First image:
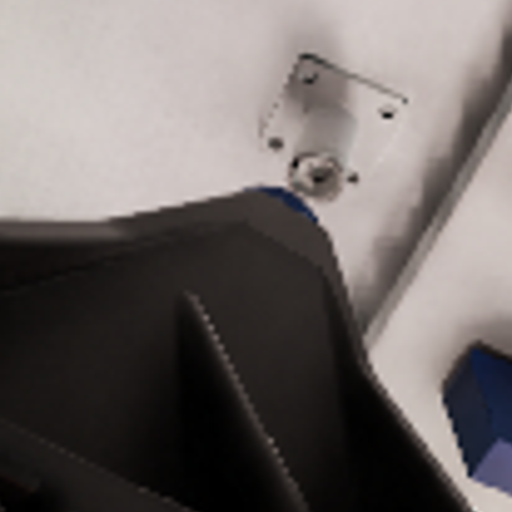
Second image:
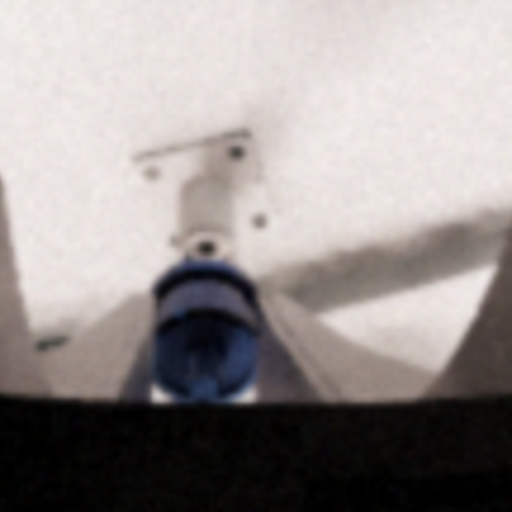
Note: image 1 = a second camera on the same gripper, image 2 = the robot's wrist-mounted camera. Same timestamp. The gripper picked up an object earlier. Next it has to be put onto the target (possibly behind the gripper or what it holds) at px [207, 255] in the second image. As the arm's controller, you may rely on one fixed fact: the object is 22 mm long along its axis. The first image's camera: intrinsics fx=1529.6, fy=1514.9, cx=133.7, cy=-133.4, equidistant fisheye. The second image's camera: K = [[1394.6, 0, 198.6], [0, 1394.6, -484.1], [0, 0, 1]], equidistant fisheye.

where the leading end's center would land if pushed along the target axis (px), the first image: [292, 166]
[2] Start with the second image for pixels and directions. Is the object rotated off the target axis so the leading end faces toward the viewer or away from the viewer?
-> away
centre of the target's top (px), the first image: [316, 180]
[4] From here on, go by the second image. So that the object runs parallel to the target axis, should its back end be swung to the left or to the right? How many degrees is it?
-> 0°
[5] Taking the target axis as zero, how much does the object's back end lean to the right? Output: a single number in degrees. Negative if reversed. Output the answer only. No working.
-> 0
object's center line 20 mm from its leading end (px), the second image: [205, 380]
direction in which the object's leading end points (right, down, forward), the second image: [-0.01, 0.15, 0.99]
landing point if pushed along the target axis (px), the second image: [202, 232]
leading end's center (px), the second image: [203, 309]
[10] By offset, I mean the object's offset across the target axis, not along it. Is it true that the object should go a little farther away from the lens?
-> Yes
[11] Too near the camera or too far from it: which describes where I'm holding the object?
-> Too near the camera.
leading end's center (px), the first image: [270, 235]
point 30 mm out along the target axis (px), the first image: [280, 302]
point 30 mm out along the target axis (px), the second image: [210, 392]
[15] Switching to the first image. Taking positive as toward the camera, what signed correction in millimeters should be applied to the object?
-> -1 mm
